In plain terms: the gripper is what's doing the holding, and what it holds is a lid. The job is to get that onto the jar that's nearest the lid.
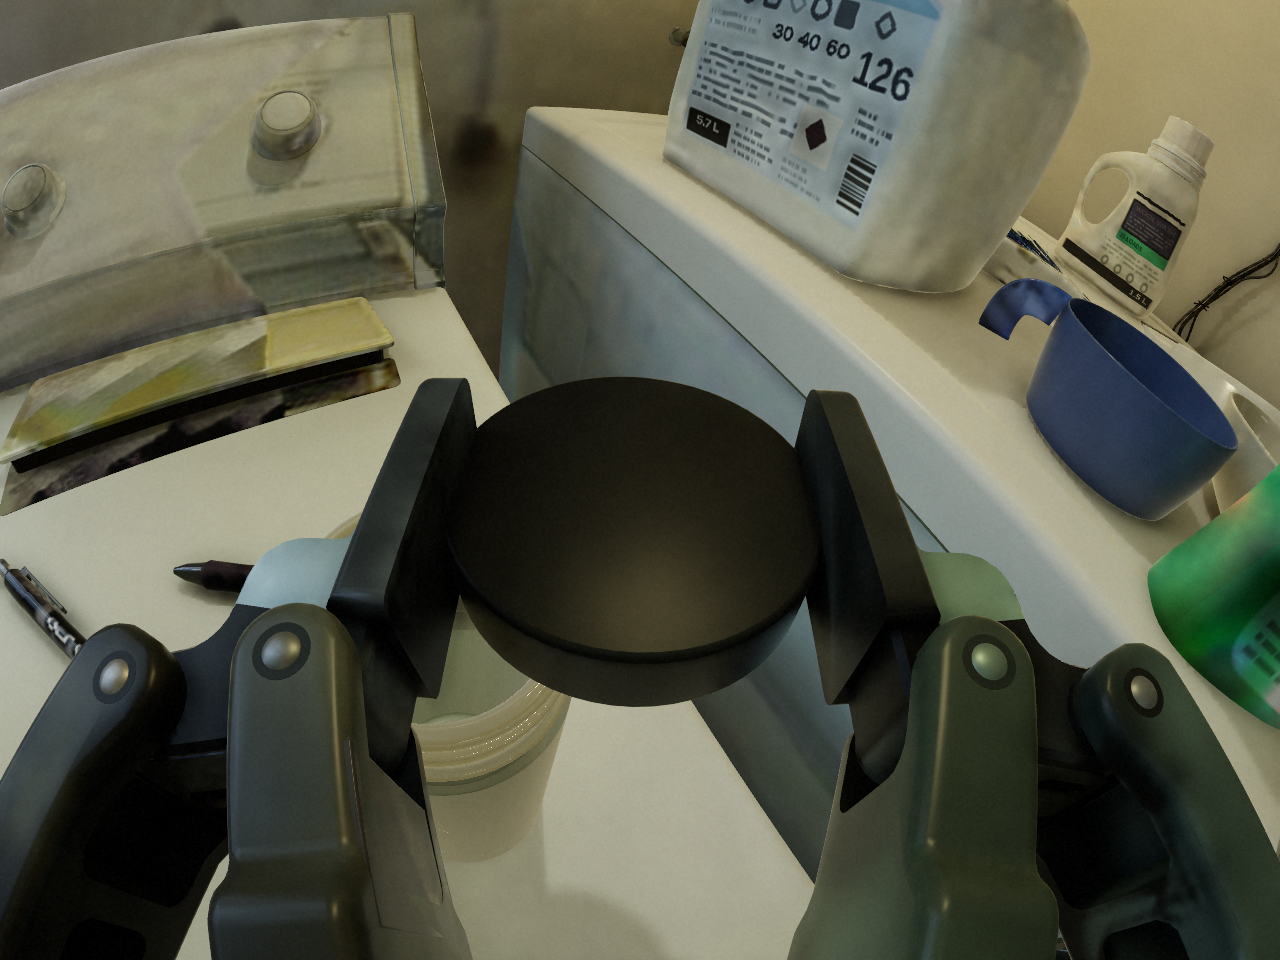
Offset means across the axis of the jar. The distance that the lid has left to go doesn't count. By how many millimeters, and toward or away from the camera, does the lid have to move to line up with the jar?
8.5 mm toward the camera.

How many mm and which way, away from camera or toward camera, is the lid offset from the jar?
8.5 mm away from the camera.

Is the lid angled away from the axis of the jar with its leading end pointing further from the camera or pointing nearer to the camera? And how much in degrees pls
0°
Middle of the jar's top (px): [429, 602]
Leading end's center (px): [630, 548]
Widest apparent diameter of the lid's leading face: 346 px
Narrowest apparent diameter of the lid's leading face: 272 px
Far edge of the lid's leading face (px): [626, 432]
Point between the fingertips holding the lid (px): [635, 425]
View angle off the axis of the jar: 32°
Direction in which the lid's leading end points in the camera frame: [-0.06, 0.70, 0.71]
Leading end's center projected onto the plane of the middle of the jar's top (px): [621, 575]
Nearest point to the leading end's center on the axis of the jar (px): [425, 574]
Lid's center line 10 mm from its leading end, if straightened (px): [644, 503]
